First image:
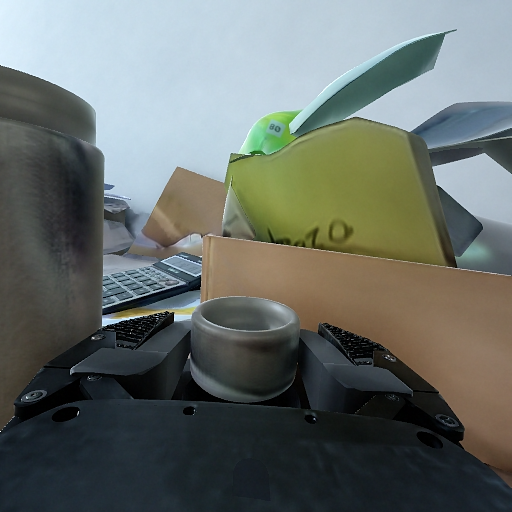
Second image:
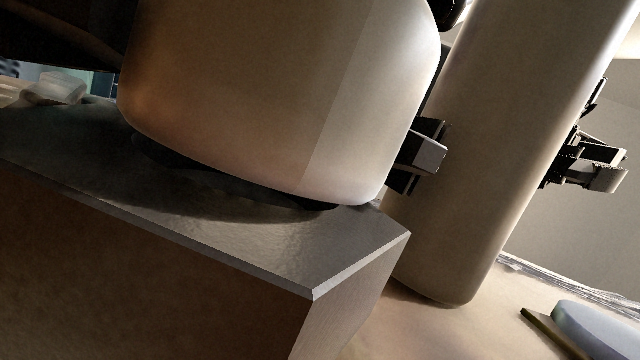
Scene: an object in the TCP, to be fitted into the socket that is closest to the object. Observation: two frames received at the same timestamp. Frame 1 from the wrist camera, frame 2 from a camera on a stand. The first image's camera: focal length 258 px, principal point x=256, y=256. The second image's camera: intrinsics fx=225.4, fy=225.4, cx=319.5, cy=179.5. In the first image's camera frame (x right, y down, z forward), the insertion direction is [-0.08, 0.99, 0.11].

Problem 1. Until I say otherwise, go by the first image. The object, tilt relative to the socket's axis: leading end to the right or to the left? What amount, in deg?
Right, 0.5°
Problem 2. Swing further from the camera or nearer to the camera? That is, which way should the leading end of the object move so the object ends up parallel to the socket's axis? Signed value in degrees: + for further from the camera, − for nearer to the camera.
-1.3
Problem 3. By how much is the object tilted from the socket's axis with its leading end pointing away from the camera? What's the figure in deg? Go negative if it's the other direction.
1.3
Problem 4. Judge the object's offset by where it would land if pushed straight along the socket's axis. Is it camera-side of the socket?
No.
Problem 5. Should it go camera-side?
Yes.
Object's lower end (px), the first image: x=243, y=369
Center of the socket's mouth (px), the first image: x=241, y=394
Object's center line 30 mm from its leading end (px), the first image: x=246, y=321
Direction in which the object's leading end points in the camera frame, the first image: [-0.07, 0.99, 0.13]
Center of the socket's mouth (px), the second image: x=252, y=165
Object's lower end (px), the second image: x=263, y=159
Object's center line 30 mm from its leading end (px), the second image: x=303, y=48
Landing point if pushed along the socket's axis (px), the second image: x=256, y=179
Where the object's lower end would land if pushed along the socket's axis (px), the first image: x=242, y=378
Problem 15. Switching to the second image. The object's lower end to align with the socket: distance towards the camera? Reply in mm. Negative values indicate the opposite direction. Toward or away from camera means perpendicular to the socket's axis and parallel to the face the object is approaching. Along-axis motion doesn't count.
-15
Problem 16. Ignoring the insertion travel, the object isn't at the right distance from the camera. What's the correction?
Move it farther from the camera.
